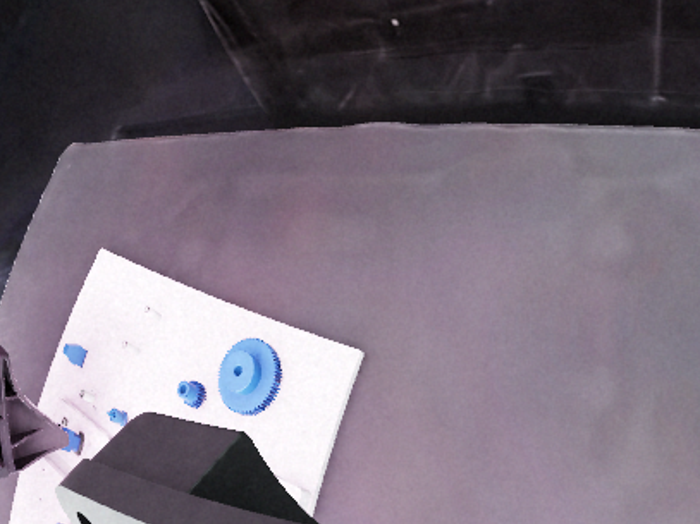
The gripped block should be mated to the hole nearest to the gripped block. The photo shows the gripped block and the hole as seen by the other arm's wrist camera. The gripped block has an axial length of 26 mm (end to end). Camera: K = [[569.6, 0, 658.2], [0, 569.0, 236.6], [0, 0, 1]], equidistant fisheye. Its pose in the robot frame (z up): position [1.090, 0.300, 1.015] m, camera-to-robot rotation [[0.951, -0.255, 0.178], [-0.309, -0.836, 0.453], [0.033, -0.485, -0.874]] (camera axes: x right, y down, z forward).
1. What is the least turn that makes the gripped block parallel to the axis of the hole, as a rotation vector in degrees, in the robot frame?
[1, 0, 0]
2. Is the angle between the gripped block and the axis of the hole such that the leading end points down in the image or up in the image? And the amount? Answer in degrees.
Hard to tell from this view: somewhere between 8° up and 21° down. A closer look or another angle would help.
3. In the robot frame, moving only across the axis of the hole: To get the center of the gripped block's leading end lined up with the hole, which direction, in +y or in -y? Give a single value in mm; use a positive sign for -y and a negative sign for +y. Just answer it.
-0.2
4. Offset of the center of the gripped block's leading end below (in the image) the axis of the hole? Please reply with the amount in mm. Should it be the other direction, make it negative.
+0.2
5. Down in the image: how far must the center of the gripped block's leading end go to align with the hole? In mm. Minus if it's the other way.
-0.2
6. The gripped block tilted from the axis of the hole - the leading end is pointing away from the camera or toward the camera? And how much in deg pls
Can't tell exactly from this view: somewhere between 20° toward and 9° away. A closer look or another angle would help.
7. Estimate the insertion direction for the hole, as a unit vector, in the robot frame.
[0.00, 0.00, -1.00]
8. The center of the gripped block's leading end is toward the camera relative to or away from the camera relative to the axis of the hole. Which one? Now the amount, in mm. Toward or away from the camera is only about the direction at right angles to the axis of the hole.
Hard to tell from this view: somewhere between 5.0 mm toward and 8.0 mm away. I'd look again from closer, or from another side.
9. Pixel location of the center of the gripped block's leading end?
(77, 443)
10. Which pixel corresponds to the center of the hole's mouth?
(79, 443)
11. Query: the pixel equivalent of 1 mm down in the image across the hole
1.1
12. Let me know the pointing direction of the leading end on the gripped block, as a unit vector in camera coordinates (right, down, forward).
[-0.03, 0.50, 0.87]
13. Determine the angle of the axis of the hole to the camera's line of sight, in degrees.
54°
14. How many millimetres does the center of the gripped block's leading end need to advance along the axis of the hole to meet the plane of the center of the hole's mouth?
2.9 mm
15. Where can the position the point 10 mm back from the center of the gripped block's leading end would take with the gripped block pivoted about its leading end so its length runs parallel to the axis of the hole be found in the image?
(70, 440)
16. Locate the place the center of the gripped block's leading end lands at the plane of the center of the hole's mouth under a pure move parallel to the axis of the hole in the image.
(79, 443)
